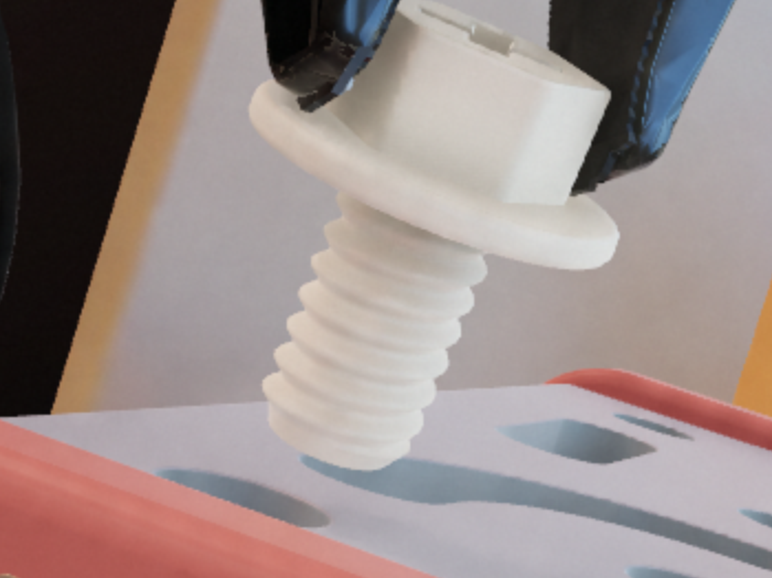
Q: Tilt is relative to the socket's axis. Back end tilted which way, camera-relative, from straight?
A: Toward the camera.
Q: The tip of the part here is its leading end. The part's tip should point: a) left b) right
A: b
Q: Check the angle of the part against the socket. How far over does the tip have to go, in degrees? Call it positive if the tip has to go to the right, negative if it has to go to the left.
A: +4°
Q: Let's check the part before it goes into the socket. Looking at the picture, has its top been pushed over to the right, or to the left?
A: Right
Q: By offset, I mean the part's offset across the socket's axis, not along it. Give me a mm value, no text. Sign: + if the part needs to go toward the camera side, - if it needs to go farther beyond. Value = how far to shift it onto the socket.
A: 4
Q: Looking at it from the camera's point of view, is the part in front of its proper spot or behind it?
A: behind
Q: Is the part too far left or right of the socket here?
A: right
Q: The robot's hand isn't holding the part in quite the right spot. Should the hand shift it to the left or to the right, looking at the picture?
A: It should shift it to the left.
